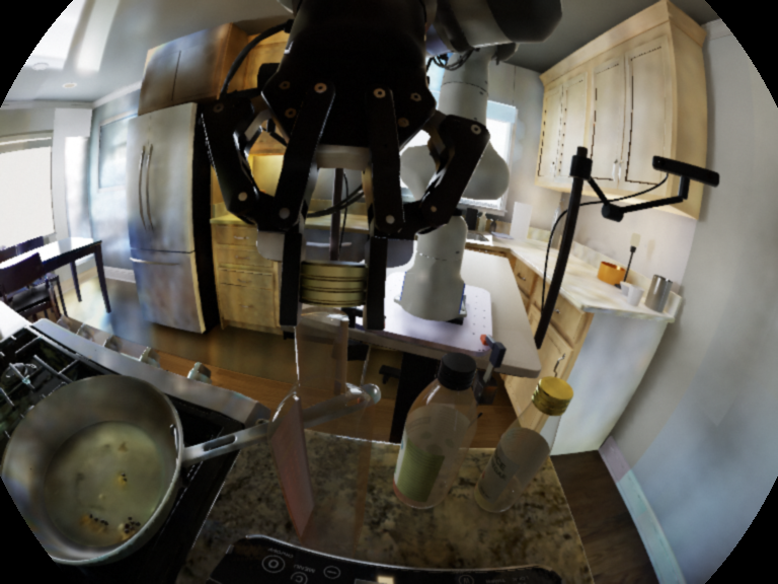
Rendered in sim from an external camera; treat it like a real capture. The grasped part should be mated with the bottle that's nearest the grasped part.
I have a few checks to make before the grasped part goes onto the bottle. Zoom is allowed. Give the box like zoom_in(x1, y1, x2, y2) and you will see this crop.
zoom_in(240, 240, 370, 370)
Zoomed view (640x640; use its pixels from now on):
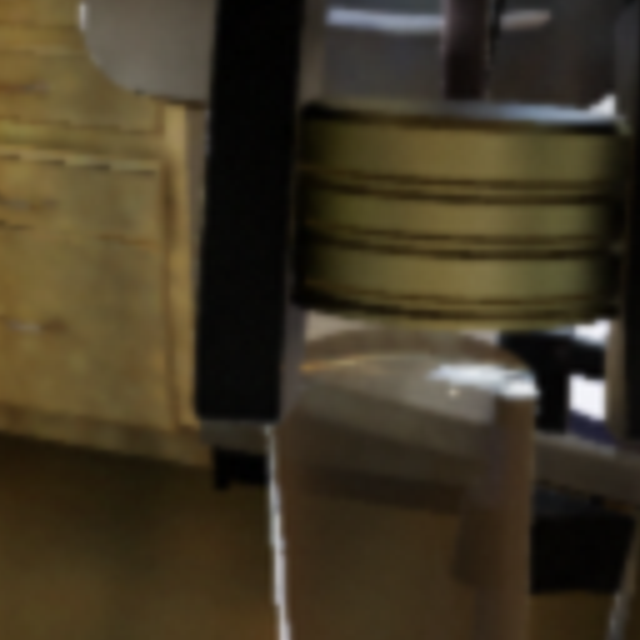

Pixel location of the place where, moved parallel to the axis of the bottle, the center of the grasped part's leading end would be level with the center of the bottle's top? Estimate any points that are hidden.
(452, 390)

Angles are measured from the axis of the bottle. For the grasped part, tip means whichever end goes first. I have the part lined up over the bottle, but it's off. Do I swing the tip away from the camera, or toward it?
Away from the camera.

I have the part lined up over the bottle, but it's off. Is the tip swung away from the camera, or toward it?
Toward the camera.

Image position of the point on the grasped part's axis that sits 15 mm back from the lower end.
(463, 126)

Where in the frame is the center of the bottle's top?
(400, 384)

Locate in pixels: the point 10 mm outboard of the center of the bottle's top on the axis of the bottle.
(401, 282)

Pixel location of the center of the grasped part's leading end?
(454, 298)

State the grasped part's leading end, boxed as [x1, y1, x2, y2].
[278, 269, 630, 334]

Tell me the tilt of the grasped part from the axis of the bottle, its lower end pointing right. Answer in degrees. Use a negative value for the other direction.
-1

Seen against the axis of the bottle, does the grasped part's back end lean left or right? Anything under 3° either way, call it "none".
none
